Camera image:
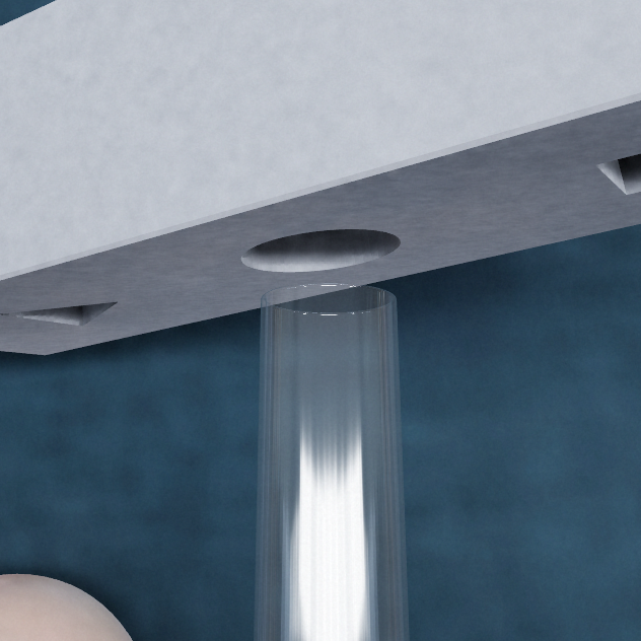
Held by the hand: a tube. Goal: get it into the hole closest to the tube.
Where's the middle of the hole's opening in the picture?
[320, 252]

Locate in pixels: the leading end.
[328, 298]

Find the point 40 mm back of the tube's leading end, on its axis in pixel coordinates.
[331, 603]

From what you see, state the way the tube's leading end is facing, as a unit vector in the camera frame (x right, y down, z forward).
[0.01, -0.92, 0.40]

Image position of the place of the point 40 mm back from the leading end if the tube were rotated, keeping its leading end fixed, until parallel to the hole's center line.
[364, 601]

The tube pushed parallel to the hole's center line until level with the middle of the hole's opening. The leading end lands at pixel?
[323, 252]

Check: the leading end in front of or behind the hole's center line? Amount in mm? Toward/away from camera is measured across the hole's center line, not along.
Behind, 0.4 mm

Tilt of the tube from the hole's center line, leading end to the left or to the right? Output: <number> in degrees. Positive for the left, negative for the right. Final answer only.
-6.2

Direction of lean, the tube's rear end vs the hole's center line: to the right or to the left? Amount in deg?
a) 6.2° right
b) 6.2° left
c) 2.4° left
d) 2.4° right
b

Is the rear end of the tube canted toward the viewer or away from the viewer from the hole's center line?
Toward
